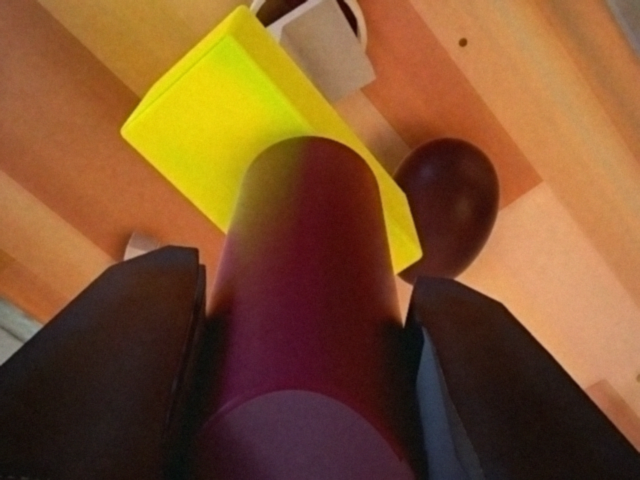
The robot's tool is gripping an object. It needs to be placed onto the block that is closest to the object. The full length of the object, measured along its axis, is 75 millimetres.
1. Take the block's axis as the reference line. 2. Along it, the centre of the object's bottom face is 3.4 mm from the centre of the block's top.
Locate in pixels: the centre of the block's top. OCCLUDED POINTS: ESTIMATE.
(280, 199)

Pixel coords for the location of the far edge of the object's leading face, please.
(305, 259)

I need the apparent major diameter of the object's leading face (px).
141

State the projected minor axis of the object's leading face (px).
124

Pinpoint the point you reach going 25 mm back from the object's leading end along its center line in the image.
(306, 274)

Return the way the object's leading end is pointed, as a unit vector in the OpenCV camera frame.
[0.01, -0.52, 0.85]

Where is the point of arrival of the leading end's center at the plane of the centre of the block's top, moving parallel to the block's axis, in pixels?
(309, 192)

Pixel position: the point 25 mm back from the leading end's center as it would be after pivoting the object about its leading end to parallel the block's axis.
(309, 274)

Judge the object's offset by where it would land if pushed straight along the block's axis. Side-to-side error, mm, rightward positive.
5.6 mm

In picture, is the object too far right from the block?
Yes

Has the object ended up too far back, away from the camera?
No

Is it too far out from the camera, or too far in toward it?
Too far in toward the camera, 1.9 mm.

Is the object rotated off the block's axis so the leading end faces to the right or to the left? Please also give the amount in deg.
1° right

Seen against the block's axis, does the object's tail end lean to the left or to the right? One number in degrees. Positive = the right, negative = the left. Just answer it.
-1
